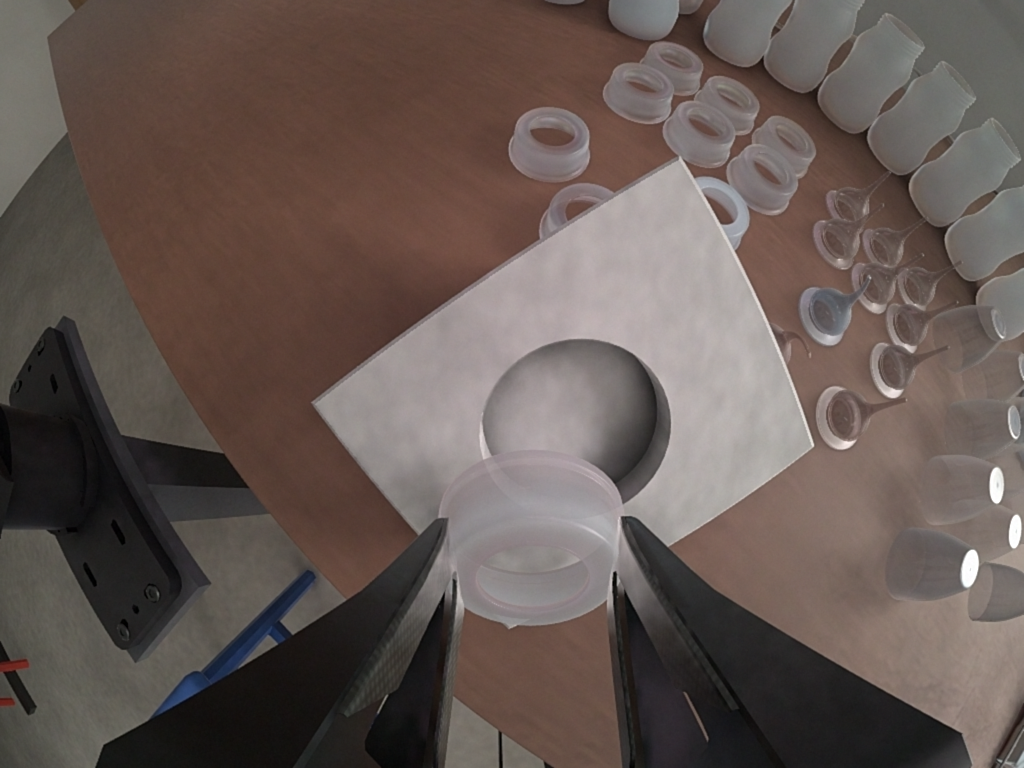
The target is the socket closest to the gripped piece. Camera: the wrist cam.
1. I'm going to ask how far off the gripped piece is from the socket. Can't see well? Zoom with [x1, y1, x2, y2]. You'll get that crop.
[280, 268, 780, 768]
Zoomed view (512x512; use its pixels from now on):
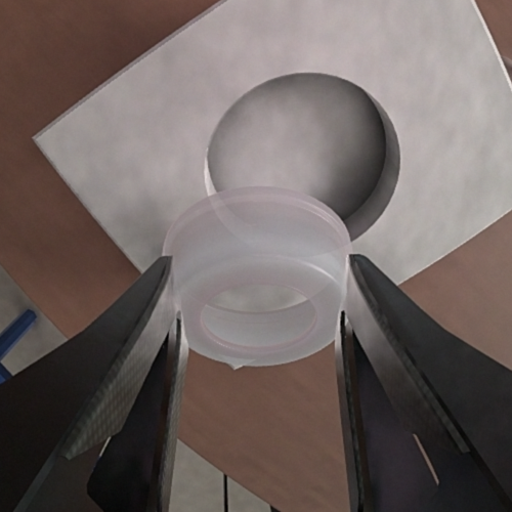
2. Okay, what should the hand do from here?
Tilt the gripped piece's rear end 4 deg to the right and 12 deg toward the viewer, pivoting on its leading end. Move the gripped piece 15 mm to the right and 17 mm toward the viewer. Then slide it straight in.
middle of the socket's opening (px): (305, 172)
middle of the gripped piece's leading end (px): (257, 259)
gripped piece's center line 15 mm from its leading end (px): (258, 309)
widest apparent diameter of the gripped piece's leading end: 188 px
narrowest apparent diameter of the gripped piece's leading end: 130 px
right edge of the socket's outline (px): (400, 150)
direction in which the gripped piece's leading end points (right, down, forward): [0.01, -0.48, 0.88]
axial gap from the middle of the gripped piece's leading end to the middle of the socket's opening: 6 mm
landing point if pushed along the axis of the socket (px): (256, 247)
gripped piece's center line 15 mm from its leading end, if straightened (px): (260, 298)
